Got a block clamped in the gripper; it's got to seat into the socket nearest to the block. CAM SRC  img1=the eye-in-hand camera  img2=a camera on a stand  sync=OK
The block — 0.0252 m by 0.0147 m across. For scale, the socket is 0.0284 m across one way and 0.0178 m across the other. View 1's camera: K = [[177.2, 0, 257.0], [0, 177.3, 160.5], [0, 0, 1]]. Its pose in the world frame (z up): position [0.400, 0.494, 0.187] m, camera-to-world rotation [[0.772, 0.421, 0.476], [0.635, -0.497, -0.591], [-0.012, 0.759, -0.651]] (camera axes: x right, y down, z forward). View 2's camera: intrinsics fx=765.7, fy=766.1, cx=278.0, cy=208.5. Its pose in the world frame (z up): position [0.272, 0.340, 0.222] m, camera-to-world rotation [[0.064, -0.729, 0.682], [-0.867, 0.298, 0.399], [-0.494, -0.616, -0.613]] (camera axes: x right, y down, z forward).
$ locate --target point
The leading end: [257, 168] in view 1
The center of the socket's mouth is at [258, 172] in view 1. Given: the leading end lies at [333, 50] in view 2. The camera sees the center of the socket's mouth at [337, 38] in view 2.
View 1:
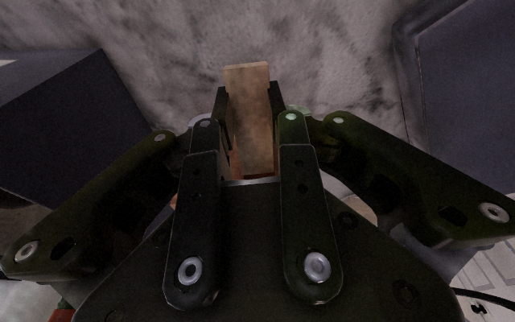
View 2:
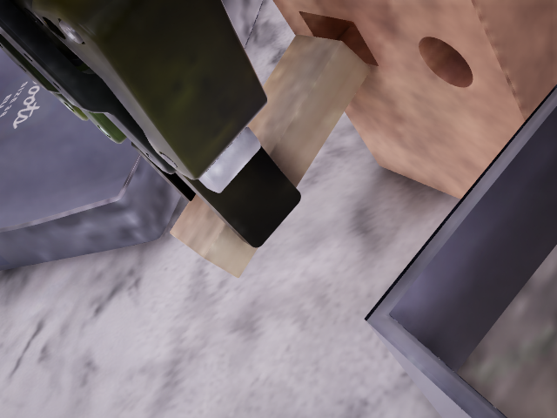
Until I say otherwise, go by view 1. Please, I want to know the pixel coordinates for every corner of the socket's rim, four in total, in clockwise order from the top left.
[242, 165], [275, 163], [276, 180], [240, 182]
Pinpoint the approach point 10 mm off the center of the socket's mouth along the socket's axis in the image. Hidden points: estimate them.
[257, 165]
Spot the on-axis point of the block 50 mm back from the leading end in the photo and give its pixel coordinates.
[250, 108]
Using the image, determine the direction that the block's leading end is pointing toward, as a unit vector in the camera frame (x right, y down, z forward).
[0.09, 0.80, 0.59]
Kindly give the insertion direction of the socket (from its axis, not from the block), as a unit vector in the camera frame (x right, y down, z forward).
[0.08, 0.65, 0.76]
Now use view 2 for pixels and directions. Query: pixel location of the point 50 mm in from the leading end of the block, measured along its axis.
[247, 185]
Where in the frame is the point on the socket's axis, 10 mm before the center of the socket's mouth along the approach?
[316, 59]
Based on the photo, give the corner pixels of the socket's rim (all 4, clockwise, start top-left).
[298, 10], [353, 21], [379, 66], [324, 52]
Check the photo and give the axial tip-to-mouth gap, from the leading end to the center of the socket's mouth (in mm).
4 mm
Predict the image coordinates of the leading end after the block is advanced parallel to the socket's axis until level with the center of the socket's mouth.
[341, 42]
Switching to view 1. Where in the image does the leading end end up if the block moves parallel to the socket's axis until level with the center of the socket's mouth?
[258, 171]
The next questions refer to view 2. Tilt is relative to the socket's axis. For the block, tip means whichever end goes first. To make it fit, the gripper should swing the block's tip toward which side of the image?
Right
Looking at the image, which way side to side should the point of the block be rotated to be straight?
Right
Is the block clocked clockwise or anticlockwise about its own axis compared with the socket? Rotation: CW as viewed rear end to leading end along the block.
anticlockwise
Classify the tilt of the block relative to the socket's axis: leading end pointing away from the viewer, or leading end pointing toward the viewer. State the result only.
toward
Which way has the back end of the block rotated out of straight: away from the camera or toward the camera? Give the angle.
Away from the camera, 5.9°
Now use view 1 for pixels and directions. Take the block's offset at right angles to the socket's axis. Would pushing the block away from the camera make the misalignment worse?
Yes
